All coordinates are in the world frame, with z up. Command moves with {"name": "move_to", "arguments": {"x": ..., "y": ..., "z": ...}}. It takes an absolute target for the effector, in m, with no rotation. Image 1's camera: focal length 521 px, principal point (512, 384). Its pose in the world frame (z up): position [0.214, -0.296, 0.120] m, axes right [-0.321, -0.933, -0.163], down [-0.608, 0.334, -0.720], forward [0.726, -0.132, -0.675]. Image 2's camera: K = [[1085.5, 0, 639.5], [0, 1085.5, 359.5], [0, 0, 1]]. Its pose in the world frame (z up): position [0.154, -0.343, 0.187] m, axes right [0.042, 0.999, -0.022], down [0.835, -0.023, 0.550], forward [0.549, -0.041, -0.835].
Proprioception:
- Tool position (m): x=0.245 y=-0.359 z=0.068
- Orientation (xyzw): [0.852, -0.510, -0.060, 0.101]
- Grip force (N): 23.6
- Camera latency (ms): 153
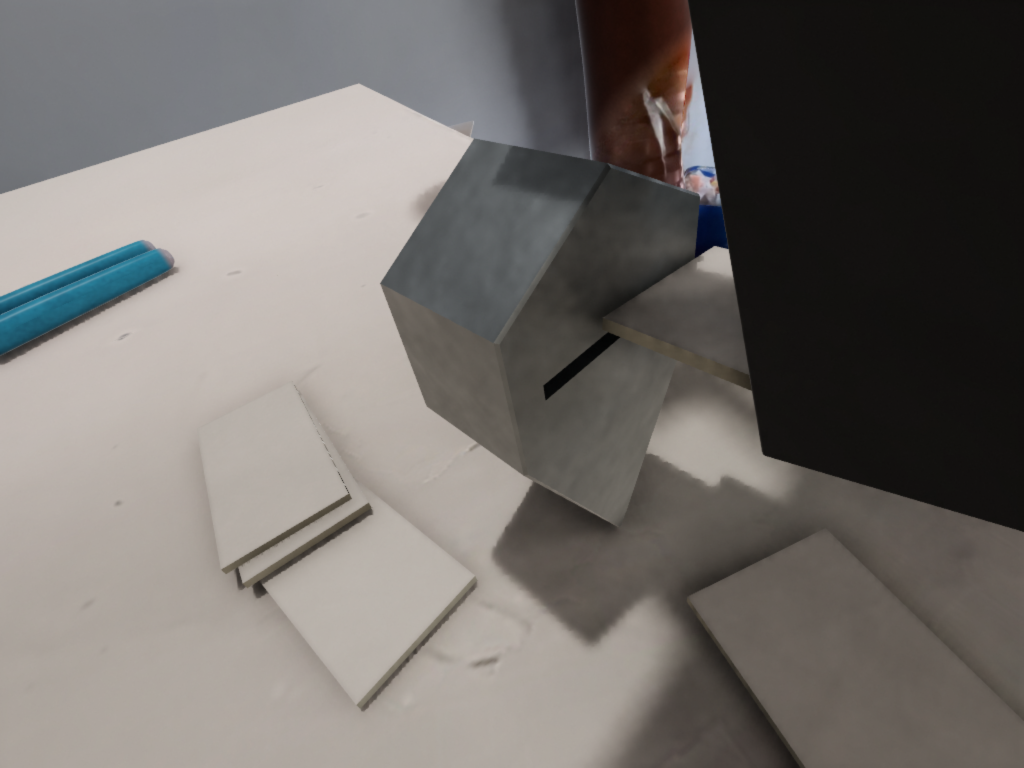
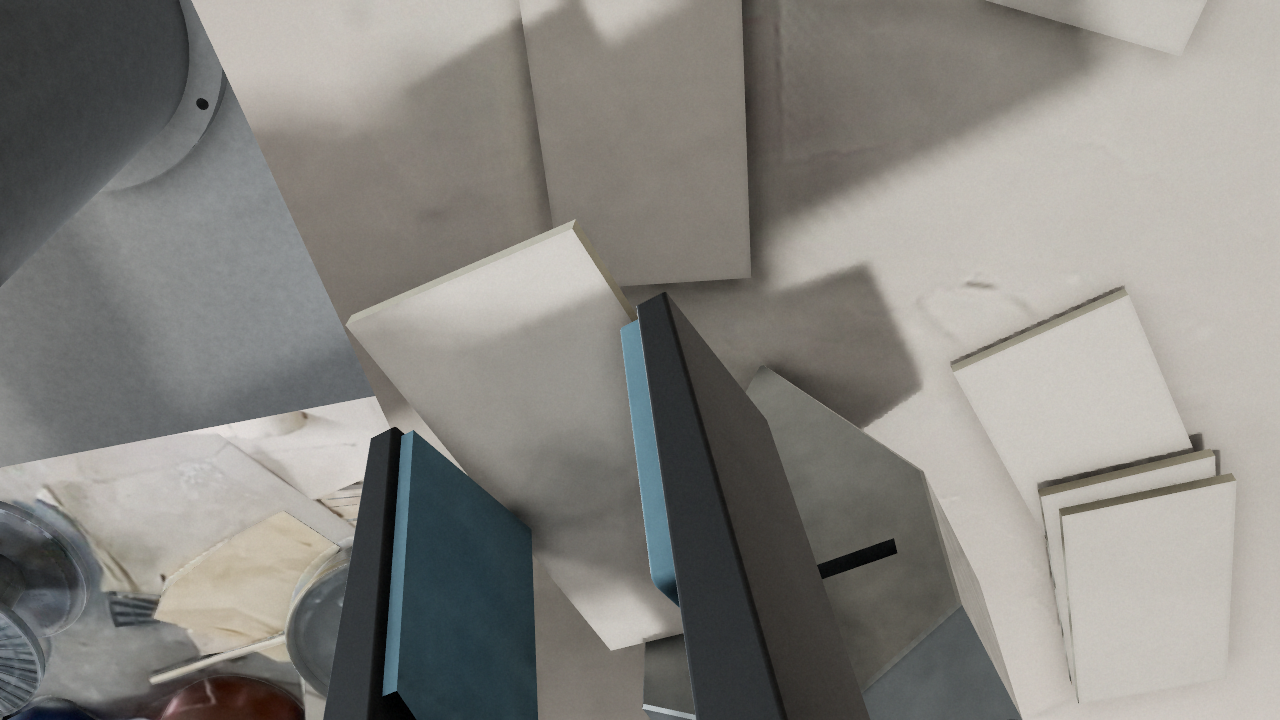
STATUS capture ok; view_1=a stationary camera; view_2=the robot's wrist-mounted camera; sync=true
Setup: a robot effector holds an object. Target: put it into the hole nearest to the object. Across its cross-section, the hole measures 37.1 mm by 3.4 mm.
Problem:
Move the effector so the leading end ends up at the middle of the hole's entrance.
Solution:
{"name": "move_to", "arguments": {"x": 0.240, "y": -0.347, "z": 0.065}}
